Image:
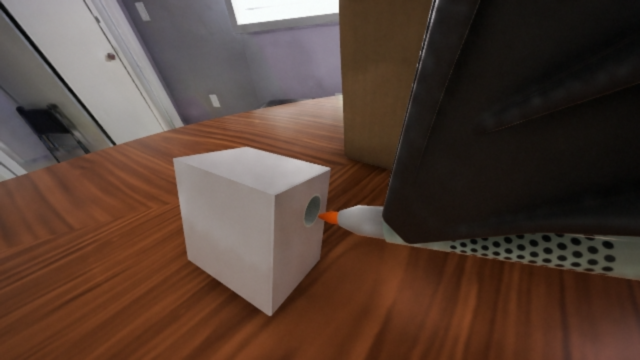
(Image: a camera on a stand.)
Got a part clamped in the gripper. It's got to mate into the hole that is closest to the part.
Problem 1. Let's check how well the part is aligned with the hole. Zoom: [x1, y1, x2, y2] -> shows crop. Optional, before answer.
[280, 140, 410, 270]
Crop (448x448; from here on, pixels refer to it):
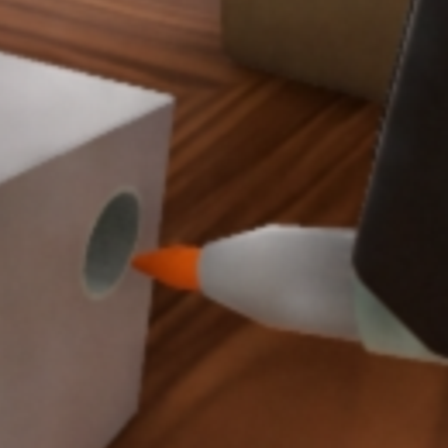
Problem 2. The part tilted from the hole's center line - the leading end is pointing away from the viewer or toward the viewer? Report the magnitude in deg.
away, 7°
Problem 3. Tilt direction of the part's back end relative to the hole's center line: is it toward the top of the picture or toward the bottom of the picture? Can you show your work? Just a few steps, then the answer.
Leading end at (130, 261)
20 mm back along its center line: (306, 279)
If it were straight, that would be at (302, 326)
The difference has a component of 45.2 px toward the top of the picture
At about 10.16 px/mm, that's 45.2 / 10.16 = 4.4 mm
Its back end leans asin(4.4 / 20) = 13° that way, so its leading end points toward the bottom of the picture
Answer: up
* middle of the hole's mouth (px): (113, 242)
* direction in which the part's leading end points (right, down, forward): [-0.88, 0.00, 0.48]
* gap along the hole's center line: 2.4 mm
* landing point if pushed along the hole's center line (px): (111, 255)
